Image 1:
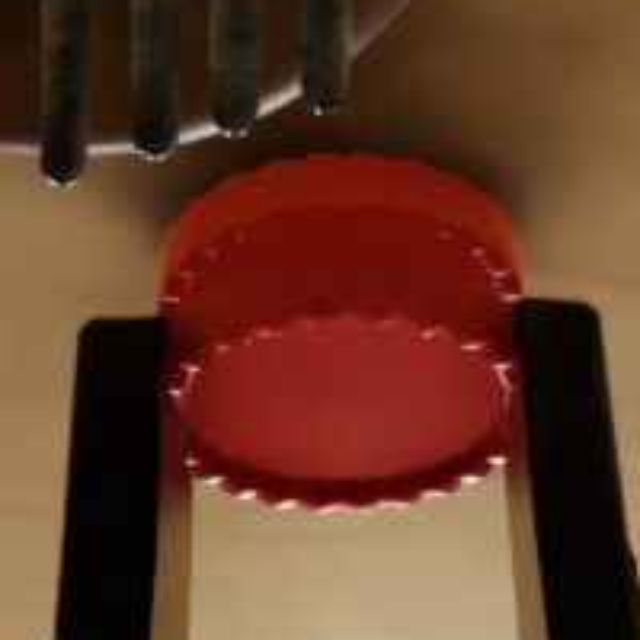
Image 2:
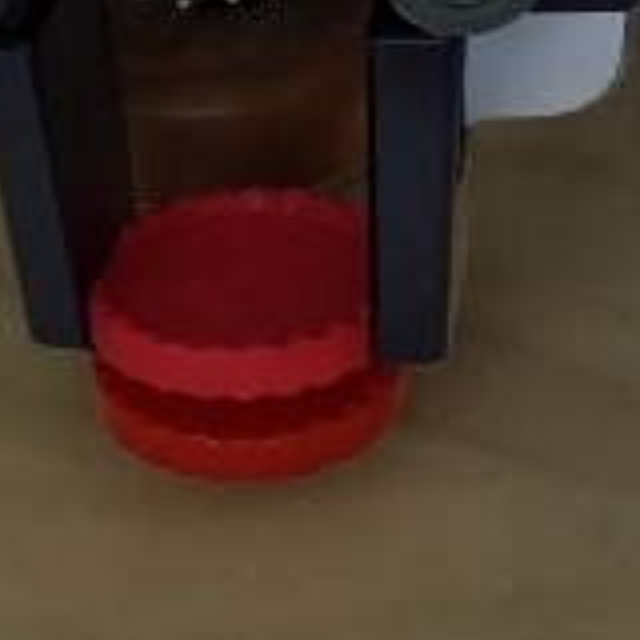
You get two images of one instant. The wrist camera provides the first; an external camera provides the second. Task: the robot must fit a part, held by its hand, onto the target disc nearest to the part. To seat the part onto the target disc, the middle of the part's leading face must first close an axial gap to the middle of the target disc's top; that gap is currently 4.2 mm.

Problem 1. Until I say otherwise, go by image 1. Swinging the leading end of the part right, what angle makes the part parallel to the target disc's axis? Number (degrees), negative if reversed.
-0.9
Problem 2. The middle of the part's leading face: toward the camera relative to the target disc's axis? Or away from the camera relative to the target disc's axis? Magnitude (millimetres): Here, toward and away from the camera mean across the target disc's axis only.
0.3 mm away
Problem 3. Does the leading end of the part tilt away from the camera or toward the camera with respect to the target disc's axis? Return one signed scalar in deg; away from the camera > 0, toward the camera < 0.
1.2
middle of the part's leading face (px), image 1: (343, 362)
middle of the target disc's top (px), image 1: (341, 319)
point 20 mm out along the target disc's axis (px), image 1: (349, 530)
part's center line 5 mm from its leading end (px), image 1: (344, 412)
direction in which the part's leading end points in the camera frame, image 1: [-0.02, -0.79, 0.62]
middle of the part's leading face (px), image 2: (243, 312)
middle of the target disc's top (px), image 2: (244, 344)
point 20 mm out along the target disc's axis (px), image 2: (237, 176)
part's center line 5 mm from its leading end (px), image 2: (241, 270)
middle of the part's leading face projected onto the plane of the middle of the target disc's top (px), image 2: (244, 345)
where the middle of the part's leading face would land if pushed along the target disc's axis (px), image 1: (342, 320)
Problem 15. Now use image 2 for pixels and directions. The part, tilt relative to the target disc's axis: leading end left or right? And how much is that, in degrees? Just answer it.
0.6 degrees right
